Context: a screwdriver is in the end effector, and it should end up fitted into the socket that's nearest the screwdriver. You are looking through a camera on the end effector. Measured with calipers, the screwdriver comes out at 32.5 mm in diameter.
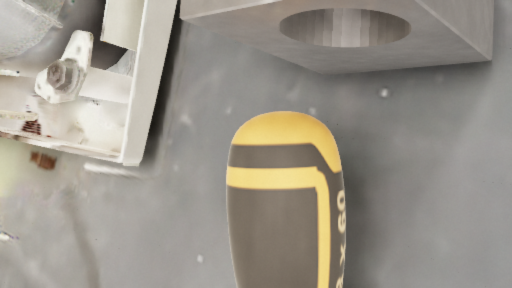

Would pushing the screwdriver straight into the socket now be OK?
Not yet. Swing the screwdriver's back end 4.8° to the left and 7.9° toward the viewer, pivoting on its leading end. Shift the screwdriver 15 mm to the right and 8 mm toward the viewer. Then guide it straight in.
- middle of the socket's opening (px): [343, 29]
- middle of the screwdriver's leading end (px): [281, 111]
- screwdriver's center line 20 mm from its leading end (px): [283, 184]
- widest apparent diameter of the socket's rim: 134 px
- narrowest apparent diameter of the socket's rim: 39 px
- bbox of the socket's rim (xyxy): [278, 8, 411, 47]
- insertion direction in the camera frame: [0.06, -1.00, 0.08]
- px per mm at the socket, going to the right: 3.9
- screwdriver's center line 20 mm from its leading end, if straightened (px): [277, 184]
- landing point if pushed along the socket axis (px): [285, 36]
